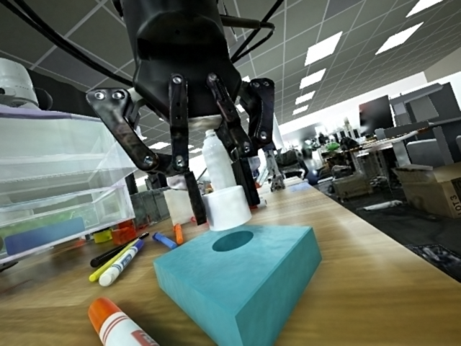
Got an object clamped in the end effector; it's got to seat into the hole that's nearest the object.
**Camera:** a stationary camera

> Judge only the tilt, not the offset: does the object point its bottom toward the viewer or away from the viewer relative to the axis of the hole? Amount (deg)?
0°

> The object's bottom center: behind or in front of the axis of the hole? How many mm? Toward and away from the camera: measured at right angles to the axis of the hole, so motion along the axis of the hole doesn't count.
Unclear from this view: somewhere between 12.0 mm in front and 2.0 mm in front. I'd look again from closer, or from another side.

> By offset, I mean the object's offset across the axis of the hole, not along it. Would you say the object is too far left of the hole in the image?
No
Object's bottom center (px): (231, 222)
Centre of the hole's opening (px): (232, 240)
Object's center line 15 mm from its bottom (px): (225, 203)
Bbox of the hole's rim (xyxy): [212, 230, 253, 251]
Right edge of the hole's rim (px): (252, 233)
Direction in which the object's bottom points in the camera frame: [0.28, 0.96, -0.05]
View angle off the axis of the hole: 70°
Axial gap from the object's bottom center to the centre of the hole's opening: 17.4 mm
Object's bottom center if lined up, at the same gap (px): (226, 220)
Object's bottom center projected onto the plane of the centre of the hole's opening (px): (237, 243)
